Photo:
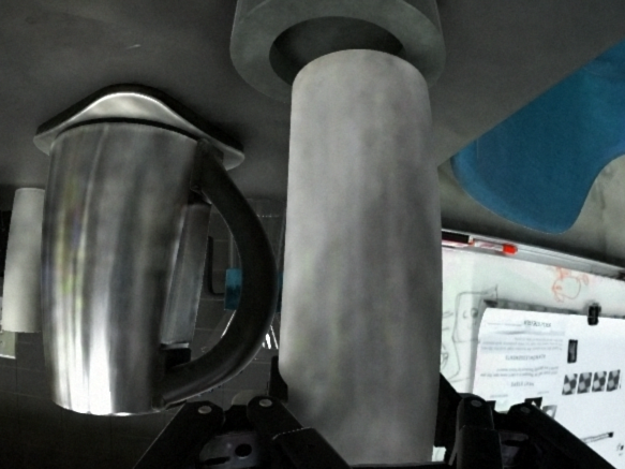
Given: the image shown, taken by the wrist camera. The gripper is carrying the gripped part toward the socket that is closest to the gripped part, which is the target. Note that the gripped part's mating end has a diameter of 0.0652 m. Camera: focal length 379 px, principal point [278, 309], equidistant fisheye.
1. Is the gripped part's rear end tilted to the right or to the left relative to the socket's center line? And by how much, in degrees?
right, 1 deg

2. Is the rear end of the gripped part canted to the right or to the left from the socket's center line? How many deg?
right, 1 deg

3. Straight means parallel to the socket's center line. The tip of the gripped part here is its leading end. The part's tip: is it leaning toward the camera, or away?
away

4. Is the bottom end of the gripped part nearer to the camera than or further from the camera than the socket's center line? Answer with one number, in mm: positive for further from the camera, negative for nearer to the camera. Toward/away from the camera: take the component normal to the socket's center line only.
8

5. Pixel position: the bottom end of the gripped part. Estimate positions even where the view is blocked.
[359, 93]

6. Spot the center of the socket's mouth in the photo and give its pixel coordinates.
[337, 62]

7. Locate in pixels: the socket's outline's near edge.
[334, 16]

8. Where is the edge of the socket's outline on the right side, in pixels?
[407, 65]

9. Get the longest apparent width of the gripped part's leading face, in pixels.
135 px

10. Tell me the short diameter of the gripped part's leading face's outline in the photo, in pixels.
79 px

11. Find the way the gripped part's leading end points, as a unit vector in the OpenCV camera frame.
[0.05, -1.00, 0.08]

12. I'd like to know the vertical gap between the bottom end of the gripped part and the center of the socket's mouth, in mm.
13 mm

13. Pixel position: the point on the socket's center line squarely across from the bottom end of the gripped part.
[337, 83]

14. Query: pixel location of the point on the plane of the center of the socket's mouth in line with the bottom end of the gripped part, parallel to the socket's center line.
[359, 71]
